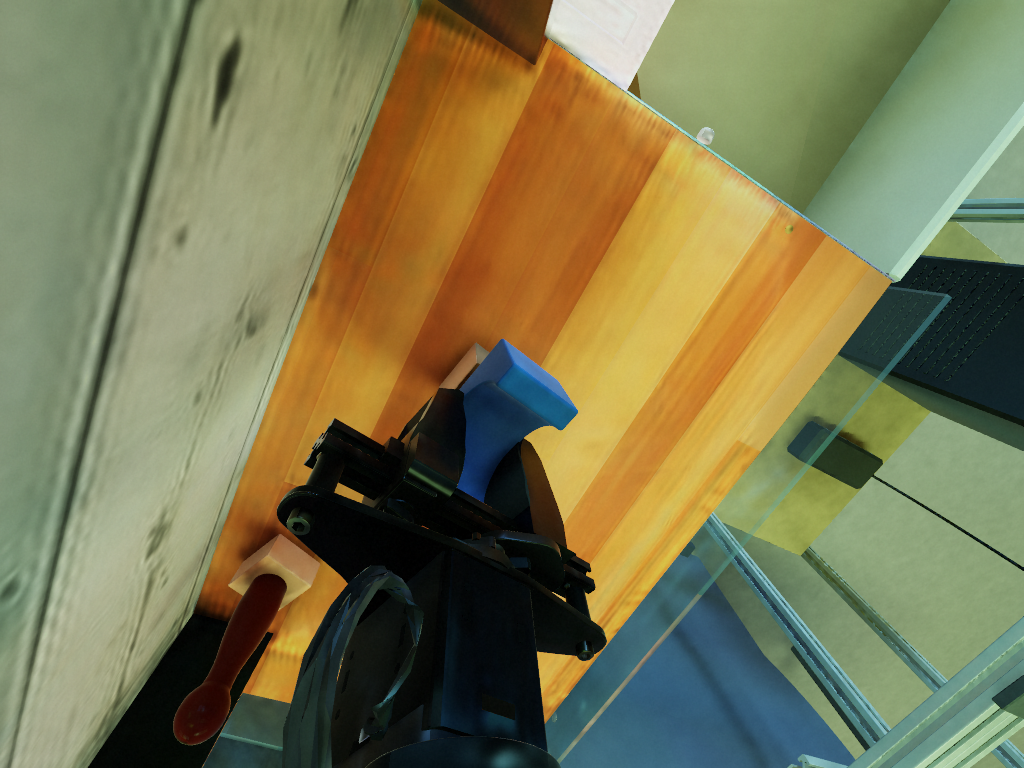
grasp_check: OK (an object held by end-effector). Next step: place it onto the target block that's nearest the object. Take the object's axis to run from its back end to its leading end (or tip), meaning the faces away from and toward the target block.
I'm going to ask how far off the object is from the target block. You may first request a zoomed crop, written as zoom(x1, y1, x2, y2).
zoom(360, 280, 590, 510)
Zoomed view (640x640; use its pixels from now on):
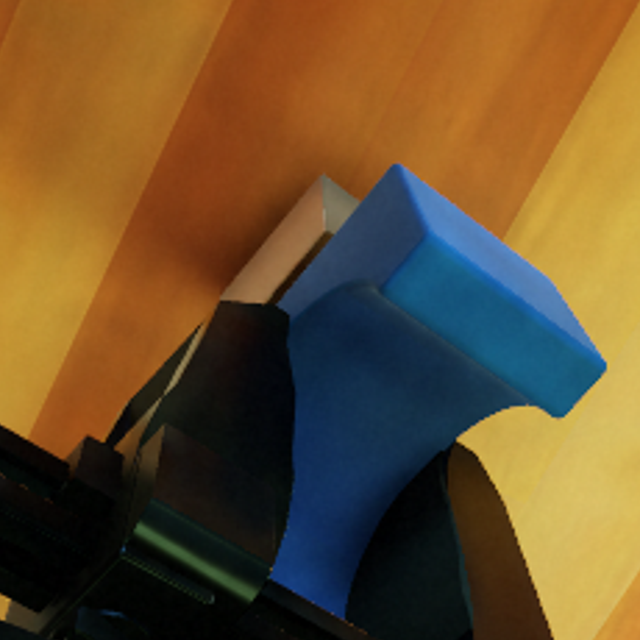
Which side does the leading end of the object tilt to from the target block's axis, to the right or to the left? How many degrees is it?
5 deg left
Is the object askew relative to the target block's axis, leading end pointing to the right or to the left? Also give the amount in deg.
5 deg left
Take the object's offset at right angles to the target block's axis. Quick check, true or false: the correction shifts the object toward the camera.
False
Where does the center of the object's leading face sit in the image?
(341, 379)
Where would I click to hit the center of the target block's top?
(339, 354)
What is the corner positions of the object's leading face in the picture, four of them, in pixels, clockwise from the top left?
(394, 158), (552, 279), (294, 573), (130, 478)
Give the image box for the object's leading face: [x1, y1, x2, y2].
[130, 158, 552, 573]
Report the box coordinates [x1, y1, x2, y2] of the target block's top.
[203, 226, 473, 472]
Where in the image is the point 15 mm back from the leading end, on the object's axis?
(354, 430)
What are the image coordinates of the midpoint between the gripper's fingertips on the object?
(313, 436)
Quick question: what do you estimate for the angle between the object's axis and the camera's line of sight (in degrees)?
28
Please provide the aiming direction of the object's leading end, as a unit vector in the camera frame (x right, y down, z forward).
[-0.17, -0.38, 0.91]
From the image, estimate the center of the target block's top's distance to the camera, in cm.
18.7 cm
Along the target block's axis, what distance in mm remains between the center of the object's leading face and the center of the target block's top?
13.0 mm
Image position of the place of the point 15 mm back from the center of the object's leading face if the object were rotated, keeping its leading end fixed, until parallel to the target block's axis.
(345, 428)
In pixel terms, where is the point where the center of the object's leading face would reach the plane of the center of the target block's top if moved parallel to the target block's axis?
(338, 342)
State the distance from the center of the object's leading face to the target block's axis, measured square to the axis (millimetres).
2.1
